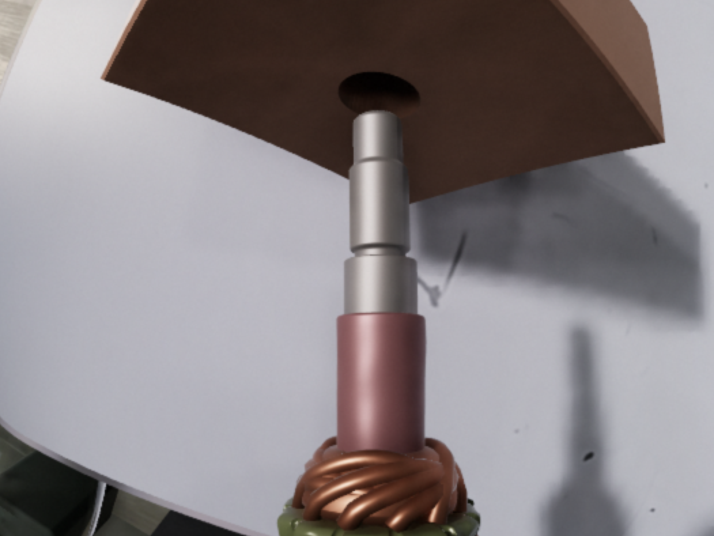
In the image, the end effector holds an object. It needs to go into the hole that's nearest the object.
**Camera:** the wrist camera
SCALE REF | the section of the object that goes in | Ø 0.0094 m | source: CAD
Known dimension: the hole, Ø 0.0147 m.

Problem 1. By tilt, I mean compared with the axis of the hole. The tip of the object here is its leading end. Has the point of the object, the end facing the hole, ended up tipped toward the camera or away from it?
Toward the camera

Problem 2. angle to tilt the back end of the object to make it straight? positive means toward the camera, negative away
+7°

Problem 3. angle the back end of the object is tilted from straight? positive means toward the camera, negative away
-7°

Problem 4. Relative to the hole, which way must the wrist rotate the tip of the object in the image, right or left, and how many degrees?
Right, 9 degrees

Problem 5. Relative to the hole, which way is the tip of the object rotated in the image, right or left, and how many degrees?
Left, 9 degrees

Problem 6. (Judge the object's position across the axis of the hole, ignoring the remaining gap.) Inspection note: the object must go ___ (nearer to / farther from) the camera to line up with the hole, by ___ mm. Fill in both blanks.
Farther from, 4.7 mm

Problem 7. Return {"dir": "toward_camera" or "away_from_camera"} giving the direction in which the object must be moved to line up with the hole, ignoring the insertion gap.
{"dir": "away_from_camera"}

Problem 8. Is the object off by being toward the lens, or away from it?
Toward the lens, 4.7 mm.
